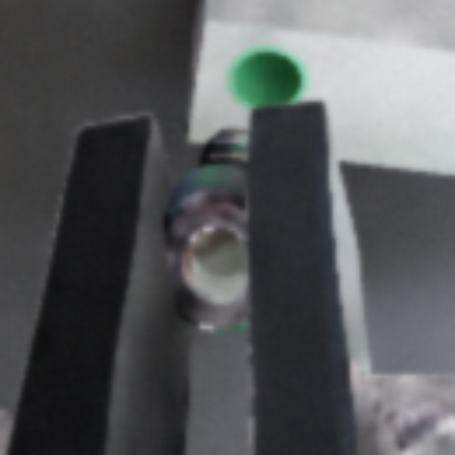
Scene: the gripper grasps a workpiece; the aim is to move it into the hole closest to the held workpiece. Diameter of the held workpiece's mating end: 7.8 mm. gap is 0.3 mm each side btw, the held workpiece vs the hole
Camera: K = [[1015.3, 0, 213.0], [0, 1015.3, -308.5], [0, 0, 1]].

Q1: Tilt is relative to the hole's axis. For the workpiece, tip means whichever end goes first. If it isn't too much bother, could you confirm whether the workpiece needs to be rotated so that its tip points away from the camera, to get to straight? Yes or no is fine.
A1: No
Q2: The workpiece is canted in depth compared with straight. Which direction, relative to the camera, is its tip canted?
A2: Away from the camera
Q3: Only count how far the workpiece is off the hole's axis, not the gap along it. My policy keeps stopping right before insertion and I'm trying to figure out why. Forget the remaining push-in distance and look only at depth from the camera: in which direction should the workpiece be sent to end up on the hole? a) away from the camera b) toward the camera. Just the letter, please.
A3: b
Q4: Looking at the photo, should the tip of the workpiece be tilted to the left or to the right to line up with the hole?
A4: To the left.
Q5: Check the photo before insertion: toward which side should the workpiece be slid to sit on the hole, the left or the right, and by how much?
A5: The right, 3.9 mm
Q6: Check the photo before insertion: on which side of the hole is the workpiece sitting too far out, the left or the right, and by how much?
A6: The left, 3.9 mm
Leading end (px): (235, 162)
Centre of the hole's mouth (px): (267, 80)
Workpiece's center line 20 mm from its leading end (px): (221, 243)
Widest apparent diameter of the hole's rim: 69 px
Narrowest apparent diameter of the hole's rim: 56 px
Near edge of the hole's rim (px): (267, 51)
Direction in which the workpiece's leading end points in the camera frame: [0.09, 0.07, 0.99]
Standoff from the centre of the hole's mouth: 9.8 mm
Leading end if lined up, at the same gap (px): (269, 139)
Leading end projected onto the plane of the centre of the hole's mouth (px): (236, 102)
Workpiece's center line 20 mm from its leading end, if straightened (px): (232, 319)
